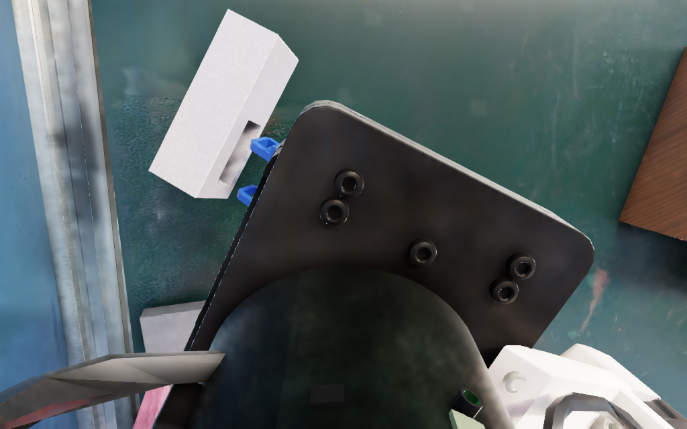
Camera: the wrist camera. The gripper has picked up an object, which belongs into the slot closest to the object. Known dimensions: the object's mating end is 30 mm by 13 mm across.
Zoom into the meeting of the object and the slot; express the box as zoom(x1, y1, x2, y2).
zoom(190, 90, 310, 210)
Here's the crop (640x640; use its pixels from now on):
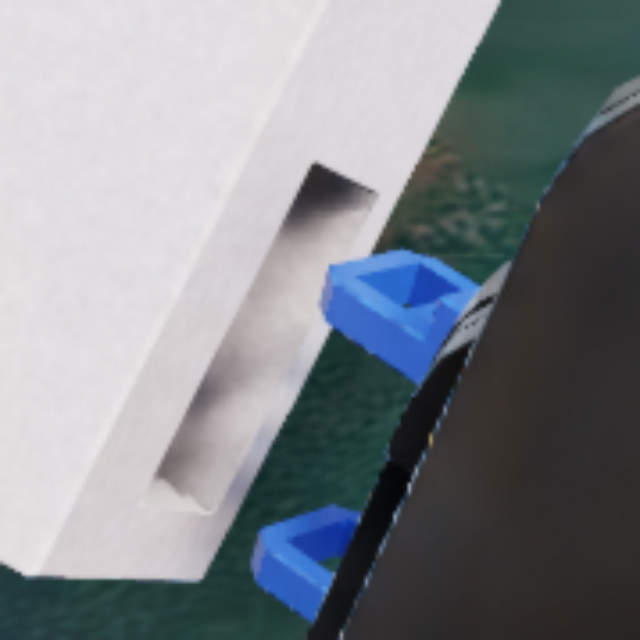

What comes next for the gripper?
Tilt the object's rear end 4 deg up in the image and 11 deg away from the camera, pivoting on its leading end. Roll it 24 deg clockwise, as seen from its rear end. Shift the object 2.1 mm up in the image and 1.4 mm toward the camera. Then slide it straight in.

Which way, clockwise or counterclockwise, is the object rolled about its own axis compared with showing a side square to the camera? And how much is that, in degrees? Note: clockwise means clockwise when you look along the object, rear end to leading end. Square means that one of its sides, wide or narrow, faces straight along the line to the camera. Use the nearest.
Counterclockwise, 33 deg

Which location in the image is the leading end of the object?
(324, 408)

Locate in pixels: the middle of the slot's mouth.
(262, 345)

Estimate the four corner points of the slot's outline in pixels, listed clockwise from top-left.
(313, 160), (380, 193), (215, 514), (137, 506)

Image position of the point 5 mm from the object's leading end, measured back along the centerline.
(366, 437)

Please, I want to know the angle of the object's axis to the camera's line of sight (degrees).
58 deg

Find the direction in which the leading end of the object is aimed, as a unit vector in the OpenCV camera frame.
[-0.79, -0.52, 0.32]

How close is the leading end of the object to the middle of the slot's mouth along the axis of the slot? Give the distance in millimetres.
7.2 mm

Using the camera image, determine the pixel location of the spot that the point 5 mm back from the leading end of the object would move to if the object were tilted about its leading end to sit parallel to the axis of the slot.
(372, 436)

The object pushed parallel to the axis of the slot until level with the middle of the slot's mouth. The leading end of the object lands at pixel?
(255, 370)
